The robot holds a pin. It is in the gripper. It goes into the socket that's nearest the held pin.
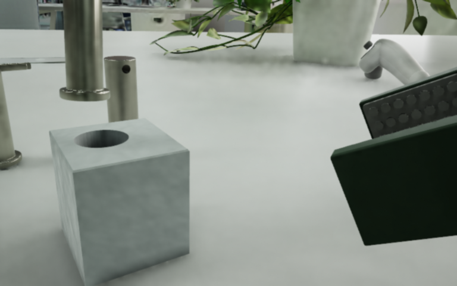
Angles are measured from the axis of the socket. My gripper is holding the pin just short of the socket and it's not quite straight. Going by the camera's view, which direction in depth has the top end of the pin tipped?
Away from the camera
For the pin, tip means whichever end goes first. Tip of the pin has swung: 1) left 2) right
1
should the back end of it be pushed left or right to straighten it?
left
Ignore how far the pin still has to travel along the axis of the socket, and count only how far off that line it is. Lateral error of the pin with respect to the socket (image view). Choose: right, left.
Left
